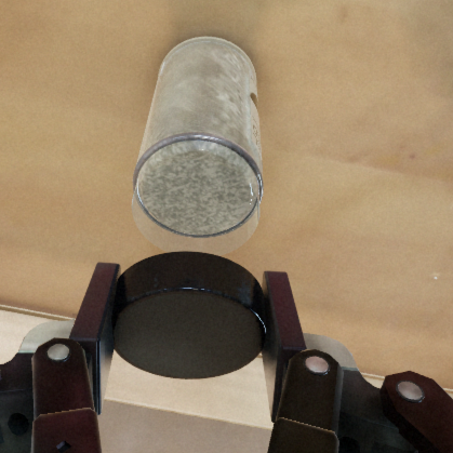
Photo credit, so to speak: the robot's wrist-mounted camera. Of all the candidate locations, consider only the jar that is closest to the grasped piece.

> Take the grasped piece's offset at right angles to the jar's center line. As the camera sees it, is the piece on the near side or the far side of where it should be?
the far side
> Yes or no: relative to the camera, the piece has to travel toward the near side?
Yes
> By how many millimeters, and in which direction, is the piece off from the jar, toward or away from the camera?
15.9 mm away from the camera
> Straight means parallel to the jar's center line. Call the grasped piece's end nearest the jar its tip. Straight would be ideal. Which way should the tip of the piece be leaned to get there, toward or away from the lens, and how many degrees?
Away from the lens, 5°
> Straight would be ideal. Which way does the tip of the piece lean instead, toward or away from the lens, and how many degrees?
Toward the lens, 5°
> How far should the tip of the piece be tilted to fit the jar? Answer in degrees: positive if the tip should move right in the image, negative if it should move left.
+3°
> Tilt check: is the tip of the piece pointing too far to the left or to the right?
left
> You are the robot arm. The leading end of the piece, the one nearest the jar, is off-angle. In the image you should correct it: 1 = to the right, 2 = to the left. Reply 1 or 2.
1
